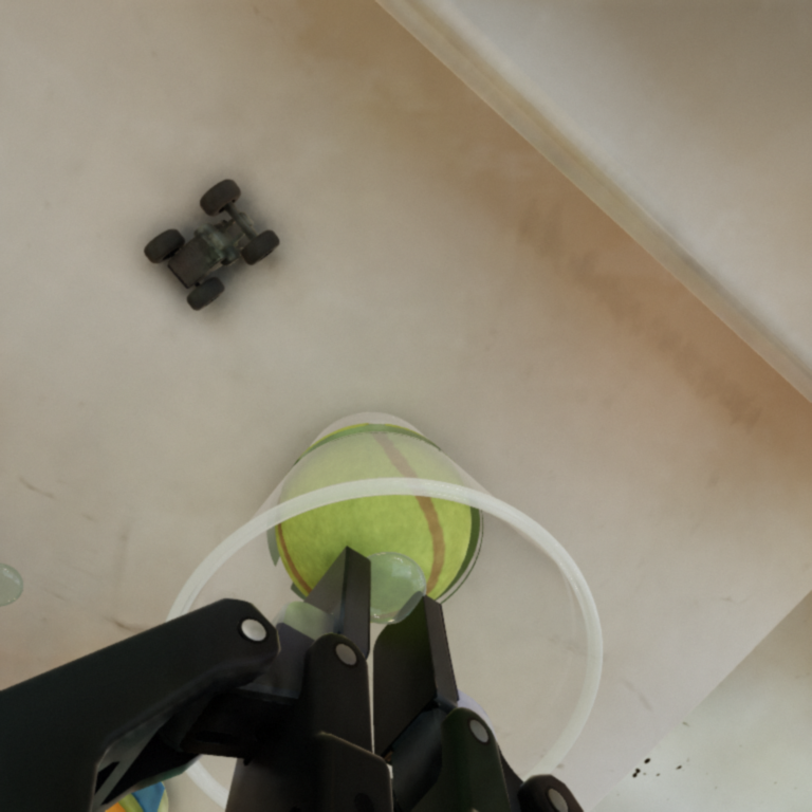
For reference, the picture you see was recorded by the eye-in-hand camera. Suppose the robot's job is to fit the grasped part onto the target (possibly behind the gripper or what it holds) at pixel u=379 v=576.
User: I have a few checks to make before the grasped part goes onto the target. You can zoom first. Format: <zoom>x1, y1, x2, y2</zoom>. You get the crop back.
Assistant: <zoom>290, 510, 440, 660</zoom>
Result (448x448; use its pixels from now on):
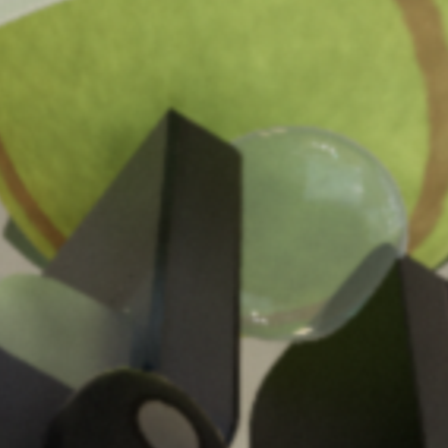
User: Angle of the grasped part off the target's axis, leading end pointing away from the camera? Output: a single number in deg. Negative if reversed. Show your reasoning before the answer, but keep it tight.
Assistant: Leading end at (289, 215)
10 mm back along its center line: (293, 283)
If it were straight, that would be at (297, 286)
The difference has a component of 3.4 px towards the camera
At about 9.98 px/mm, that's 3.4 / 9.98 = 0.3 mm
Its rear end leans asin(0.3 / 10) = 2° that way, so its leading end points away from the camera
Answer: +2
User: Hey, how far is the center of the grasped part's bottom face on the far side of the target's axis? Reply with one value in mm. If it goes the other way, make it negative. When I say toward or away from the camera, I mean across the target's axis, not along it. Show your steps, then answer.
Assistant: Leading end at (289, 215), target at (267, 198)
Gap along the axis ≈ 5.9 mm
Pushed straight on, it lands at (285, 177)
Its miss has a component of 19.0 px towards the camera
Scale that way ≈ 9.19 px/mm
Offset = 19.0 / 9.19 = 2.1 mm
Answer: -2.1
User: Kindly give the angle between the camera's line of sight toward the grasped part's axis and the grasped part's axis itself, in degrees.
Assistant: 33°
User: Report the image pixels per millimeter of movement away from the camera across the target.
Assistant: 9.2
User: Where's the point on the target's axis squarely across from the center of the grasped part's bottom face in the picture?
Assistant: (270, 237)
